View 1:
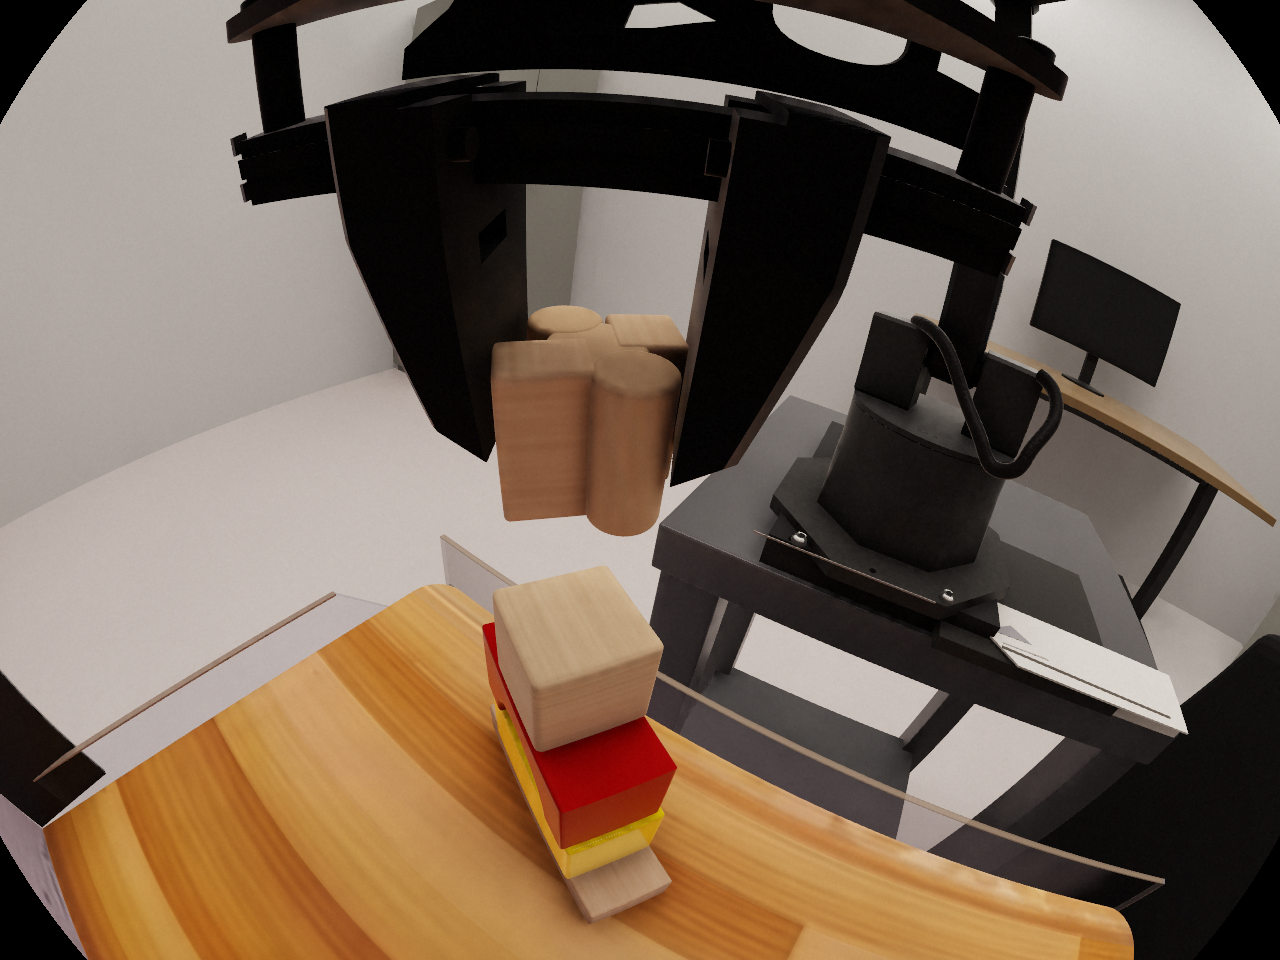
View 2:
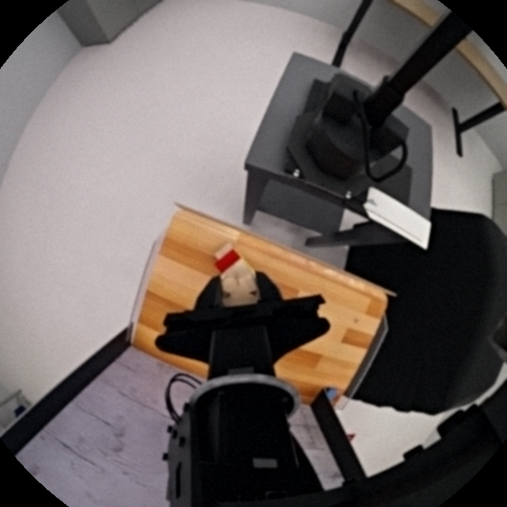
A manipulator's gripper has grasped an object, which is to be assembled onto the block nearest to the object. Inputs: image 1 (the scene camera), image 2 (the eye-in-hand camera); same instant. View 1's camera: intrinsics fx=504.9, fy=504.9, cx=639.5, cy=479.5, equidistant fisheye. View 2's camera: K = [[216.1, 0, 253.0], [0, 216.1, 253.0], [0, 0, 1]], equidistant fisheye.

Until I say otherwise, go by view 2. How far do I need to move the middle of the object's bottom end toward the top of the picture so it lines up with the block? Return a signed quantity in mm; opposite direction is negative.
-0.3
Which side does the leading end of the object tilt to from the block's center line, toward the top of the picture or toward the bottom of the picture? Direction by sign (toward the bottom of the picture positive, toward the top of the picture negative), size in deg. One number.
-10
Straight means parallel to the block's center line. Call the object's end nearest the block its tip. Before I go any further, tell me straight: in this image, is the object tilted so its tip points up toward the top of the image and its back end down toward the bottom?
Yes
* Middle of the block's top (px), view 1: (575, 616)
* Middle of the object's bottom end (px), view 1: (587, 476)
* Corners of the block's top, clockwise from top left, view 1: (491, 586), (607, 561), (667, 644), (534, 685)
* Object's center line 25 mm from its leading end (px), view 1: (593, 346)
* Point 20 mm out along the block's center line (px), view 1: (581, 543)
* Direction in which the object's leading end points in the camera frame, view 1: [-0.10, 0.76, 0.65]
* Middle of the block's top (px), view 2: (239, 278)
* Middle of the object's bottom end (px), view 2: (239, 282)
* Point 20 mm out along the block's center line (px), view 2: (239, 281)
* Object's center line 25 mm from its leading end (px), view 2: (239, 293)
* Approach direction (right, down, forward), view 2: [-0.06, 0.00, 1.00]
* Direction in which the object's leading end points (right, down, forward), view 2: [-0.06, -0.18, 0.98]
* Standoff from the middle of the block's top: 34.4 mm
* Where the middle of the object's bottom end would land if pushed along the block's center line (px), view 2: (239, 278)
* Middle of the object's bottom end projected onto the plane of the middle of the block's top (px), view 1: (575, 615)
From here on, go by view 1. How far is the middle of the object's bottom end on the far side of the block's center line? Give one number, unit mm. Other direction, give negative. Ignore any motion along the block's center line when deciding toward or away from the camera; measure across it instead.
0.3
